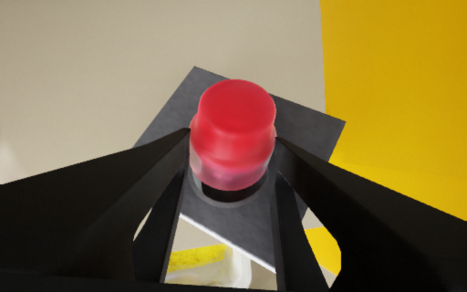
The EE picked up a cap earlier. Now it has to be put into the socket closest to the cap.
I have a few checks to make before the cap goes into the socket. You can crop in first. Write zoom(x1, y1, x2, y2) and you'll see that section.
zoom(150, 80, 300, 230)
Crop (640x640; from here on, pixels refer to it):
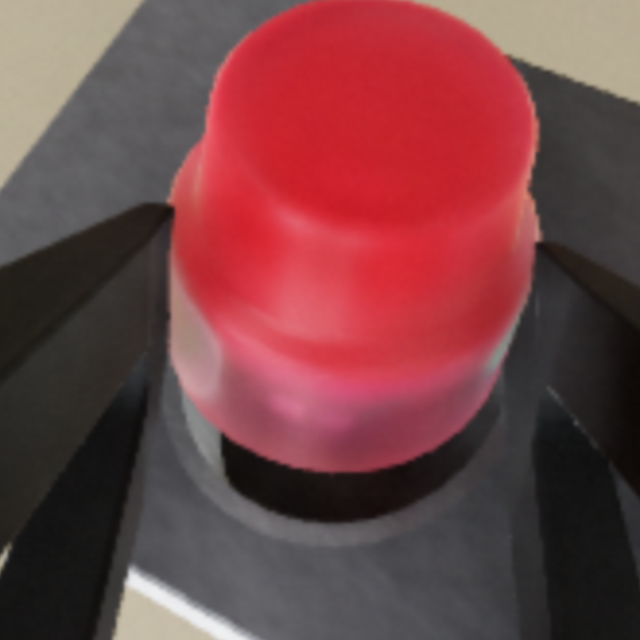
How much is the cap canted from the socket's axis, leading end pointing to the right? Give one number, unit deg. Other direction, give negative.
-16
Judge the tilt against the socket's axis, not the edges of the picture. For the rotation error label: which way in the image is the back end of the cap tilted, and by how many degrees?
Right, 16°
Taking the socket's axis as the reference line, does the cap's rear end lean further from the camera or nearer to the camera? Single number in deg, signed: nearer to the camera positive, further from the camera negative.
-8
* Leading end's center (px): [337, 319]
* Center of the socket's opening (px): [344, 354]
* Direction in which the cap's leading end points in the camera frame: [-0.11, 0.62, 0.77]
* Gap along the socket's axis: 0.007 m
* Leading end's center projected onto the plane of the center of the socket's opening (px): [346, 348]
